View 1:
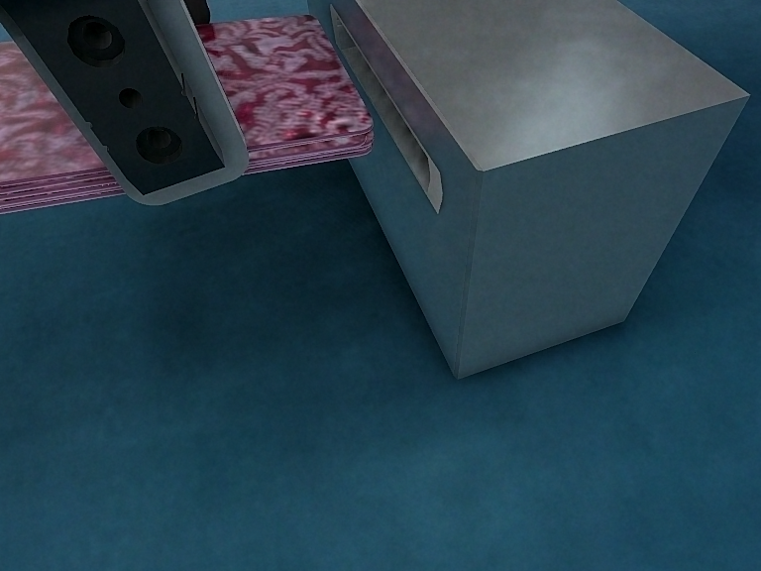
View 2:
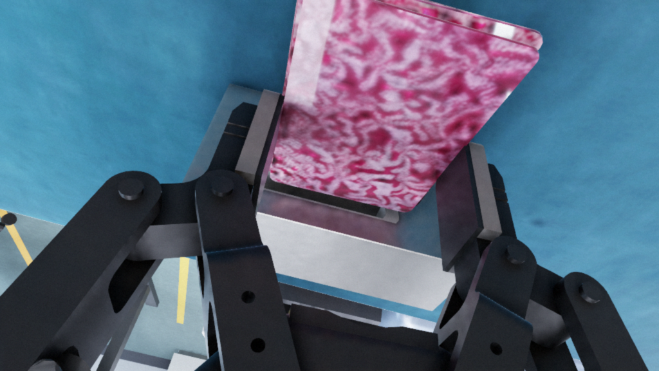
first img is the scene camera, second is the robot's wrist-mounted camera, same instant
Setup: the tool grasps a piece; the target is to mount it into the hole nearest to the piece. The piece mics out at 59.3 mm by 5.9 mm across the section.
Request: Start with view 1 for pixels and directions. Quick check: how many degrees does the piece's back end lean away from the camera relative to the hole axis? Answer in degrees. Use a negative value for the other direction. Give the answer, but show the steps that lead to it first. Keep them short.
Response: Leading end at (342, 74)
50 mm back along its center line: (116, 102)
If it were straight, that would be at (126, 126)
The difference has a component of 1.8 px toward the camera
At about 0.95 px/mm, that's 1.8 / 0.95 = 1.9 mm
Its back end leans asin(1.9 / 50) = 2° that way, so its leading end points away from the camera
So: -2
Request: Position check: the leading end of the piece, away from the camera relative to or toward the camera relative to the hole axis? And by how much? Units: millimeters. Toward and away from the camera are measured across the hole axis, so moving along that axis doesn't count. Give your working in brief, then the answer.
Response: View 1: leading end at (342, 74), hole at (377, 94)
View 2: leading end at (341, 191), hole at (312, 191)
Let g be the gap along the axis, d the offset away from view 1's camera, and s the offset downward in view 1
s ≈ -5.9 mm
In view 1 it looks 6.8 mm out along the axis: 0.97 g + 0.24 d + 0.01 s = 6.8
In view 2 it looks 11.1 mm across the axis (right is positive): 0.82 d - 0.57 s = 11.1
Solving: g = 4.7 mm, d = 9.4 mm
So: Away, 9.4 mm
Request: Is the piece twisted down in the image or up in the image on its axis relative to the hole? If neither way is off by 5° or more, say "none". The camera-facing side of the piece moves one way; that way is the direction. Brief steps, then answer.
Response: Across its leading end, its midline runs from (342, 61) to (342, 86)
Matched to the hole, that would run from (342, 62) to (342, 85)
So it's rolled about 2° up in the image
So: none
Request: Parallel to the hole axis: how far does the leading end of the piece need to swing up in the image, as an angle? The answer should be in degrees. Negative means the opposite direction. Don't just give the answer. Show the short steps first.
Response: Leading end at (342, 74)
50 mm back along its center line: (116, 102)
If it were straight, that would be at (126, 126)
The difference has a component of 25.8 px up in the image
At about 5.06 px/mm, that's 25.8 / 5.06 = 5.1 mm
Its back end leans asin(5.1 / 50) = 6° that way, so its leading end points down in the image
So: 6
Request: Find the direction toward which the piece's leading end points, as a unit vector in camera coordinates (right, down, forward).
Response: [0.95, -0.21, 0.23]
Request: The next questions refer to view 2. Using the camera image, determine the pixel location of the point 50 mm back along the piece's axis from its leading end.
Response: (378, 111)
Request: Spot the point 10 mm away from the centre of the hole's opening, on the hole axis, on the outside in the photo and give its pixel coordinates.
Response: (316, 176)
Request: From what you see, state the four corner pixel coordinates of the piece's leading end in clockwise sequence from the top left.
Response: (274, 169), (407, 200), (406, 213), (271, 181)
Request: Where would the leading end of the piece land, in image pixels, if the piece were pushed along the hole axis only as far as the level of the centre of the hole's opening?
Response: (338, 197)
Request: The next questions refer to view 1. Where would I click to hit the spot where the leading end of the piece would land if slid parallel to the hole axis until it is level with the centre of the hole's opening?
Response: (361, 69)
